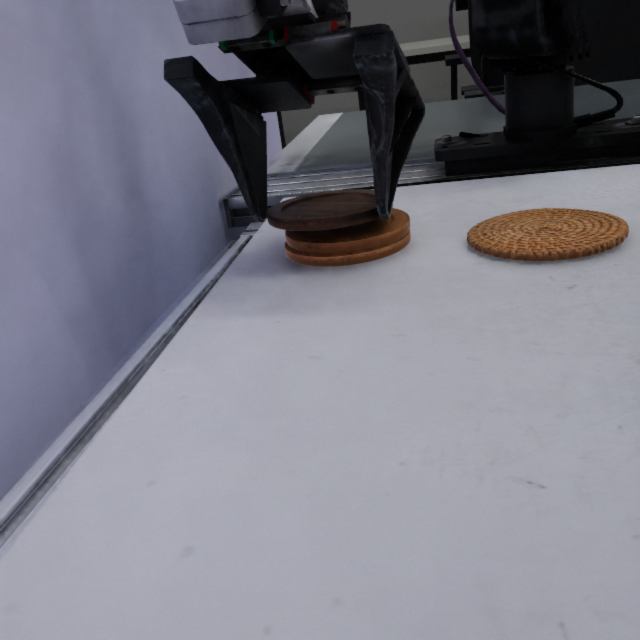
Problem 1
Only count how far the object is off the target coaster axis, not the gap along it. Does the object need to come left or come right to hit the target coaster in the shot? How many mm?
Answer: Right, 10.9 mm
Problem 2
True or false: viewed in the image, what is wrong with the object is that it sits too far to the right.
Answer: False
